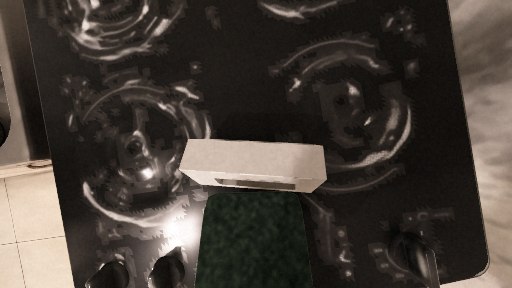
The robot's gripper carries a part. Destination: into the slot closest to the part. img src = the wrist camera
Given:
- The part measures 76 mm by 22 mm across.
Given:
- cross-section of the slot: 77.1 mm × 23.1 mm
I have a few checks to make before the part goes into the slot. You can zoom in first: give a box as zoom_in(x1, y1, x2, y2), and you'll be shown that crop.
zoom_in(160, 108, 340, 288)
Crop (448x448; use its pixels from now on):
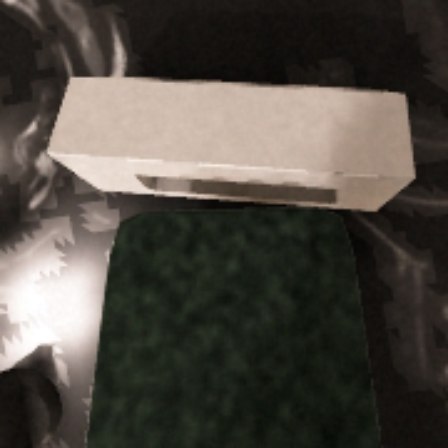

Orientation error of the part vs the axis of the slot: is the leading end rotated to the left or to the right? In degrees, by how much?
left, 6°

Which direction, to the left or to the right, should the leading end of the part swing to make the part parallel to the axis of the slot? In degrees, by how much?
right, 6°

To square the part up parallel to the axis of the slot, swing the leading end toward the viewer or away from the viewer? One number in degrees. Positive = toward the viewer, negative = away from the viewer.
1

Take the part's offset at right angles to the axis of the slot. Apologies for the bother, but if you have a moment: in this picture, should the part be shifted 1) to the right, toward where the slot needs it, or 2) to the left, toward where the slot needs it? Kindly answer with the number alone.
1

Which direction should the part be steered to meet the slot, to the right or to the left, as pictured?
It should be steered to the right.

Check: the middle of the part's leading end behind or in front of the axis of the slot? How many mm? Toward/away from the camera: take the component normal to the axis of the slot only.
Can't tell exactly from this view: probably between 16.0 mm in front and 0.0 mm. A closer look or another angle would help.
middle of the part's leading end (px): (231, 213)
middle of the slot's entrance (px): (239, 190)
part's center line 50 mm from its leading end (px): (233, 392)
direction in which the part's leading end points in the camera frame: [-0.02, -0.88, 0.48]
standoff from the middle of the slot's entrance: 11.0 mm
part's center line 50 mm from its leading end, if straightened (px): (214, 391)
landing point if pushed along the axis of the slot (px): (234, 181)
